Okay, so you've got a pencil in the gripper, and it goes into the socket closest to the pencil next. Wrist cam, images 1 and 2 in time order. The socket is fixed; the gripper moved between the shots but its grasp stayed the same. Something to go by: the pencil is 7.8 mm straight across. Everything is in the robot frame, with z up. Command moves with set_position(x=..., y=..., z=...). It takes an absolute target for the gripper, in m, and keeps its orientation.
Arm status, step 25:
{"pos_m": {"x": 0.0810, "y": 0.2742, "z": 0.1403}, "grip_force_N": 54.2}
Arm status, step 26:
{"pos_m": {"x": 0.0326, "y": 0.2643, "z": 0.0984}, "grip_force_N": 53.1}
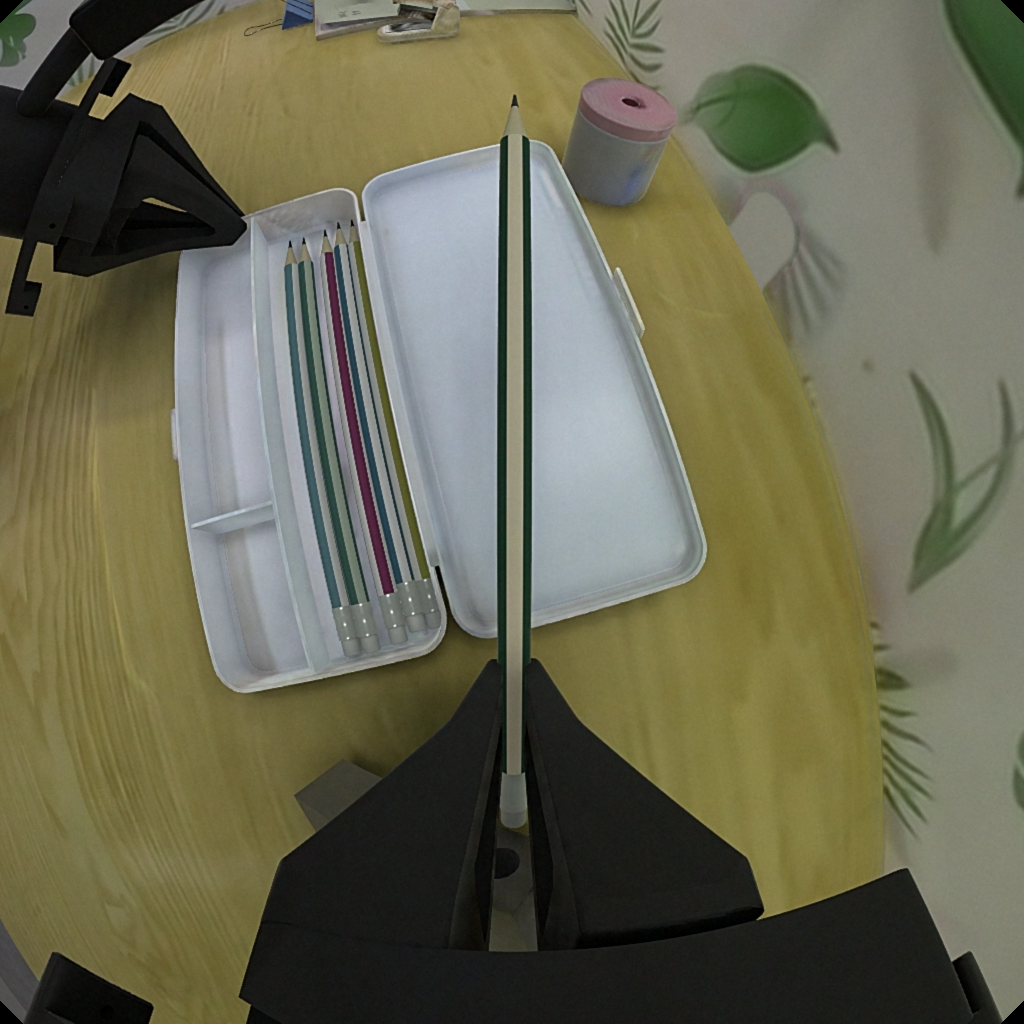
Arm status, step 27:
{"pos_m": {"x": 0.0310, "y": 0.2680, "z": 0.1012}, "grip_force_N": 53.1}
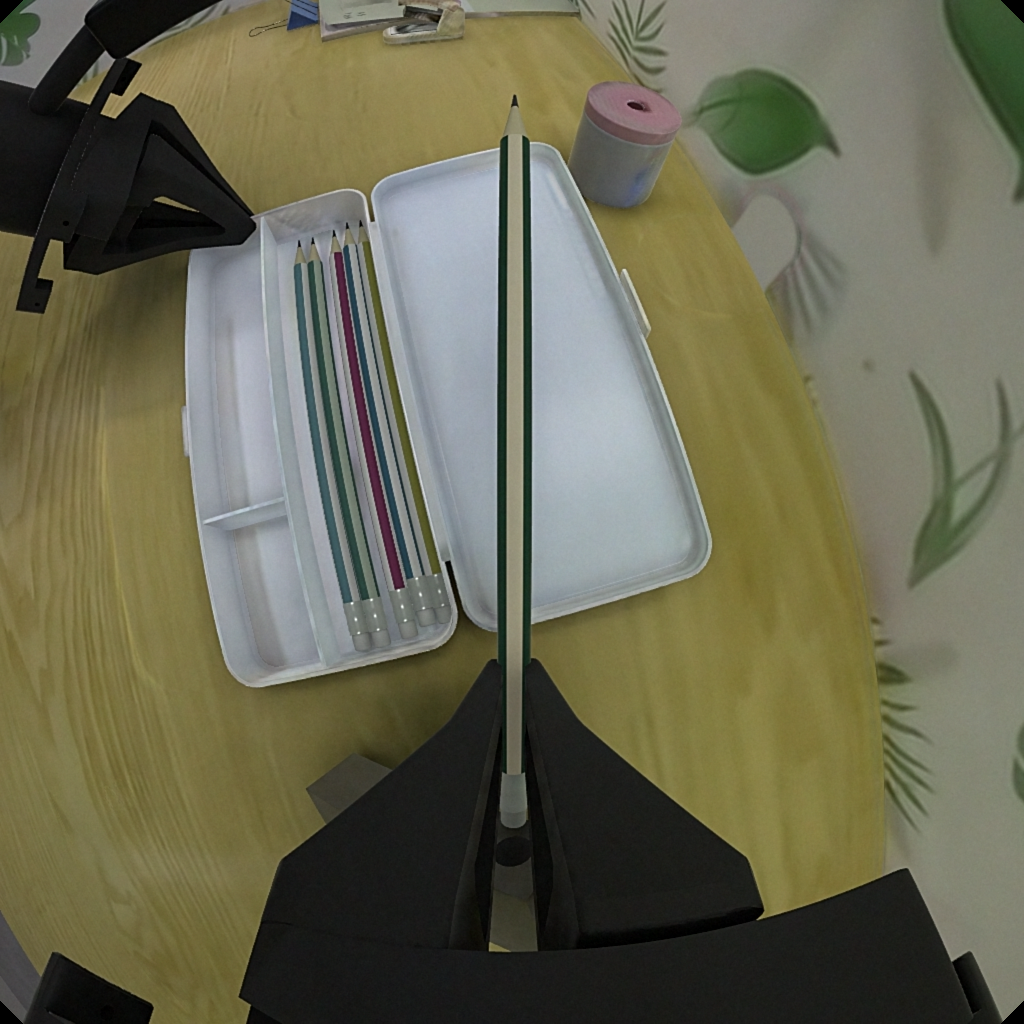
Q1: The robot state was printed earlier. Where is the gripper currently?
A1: {"x": 0.0310, "y": 0.2680, "z": 0.1012}
